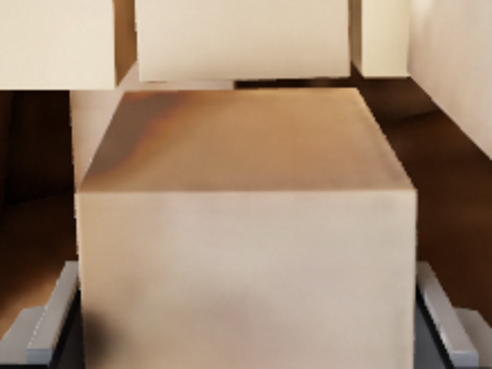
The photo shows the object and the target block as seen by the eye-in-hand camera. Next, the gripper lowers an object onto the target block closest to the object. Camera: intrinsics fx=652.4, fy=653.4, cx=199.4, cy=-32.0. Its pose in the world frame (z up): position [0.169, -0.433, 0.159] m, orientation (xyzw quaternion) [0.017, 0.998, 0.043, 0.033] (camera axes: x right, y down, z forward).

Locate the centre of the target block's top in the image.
[152, 133]

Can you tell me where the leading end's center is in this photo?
[241, 193]

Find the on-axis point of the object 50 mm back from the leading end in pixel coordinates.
[246, 322]

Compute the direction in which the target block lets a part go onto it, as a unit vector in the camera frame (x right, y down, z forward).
[0.06, -0.09, 0.99]

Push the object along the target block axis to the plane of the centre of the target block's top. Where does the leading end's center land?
[241, 129]

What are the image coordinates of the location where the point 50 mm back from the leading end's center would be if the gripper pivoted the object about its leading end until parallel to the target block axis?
[241, 306]

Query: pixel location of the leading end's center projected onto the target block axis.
[127, 197]

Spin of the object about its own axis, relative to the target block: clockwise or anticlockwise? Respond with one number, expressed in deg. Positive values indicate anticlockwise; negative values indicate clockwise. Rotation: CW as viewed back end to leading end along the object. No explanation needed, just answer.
-1

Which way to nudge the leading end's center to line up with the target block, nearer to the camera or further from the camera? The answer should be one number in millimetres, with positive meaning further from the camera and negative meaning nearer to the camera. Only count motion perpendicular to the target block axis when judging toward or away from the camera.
8

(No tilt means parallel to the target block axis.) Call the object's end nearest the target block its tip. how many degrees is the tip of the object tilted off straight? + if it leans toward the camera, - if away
+3°

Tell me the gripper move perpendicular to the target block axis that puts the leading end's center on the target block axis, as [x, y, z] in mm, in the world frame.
[30.6, 0.9, 0.0]

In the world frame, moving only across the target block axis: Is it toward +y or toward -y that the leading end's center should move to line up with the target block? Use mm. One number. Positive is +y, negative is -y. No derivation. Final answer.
1

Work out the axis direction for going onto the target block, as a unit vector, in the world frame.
[0.00, 0.00, -1.00]

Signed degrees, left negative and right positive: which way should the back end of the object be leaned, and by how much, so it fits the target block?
-2°

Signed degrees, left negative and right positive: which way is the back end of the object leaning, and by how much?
+2°
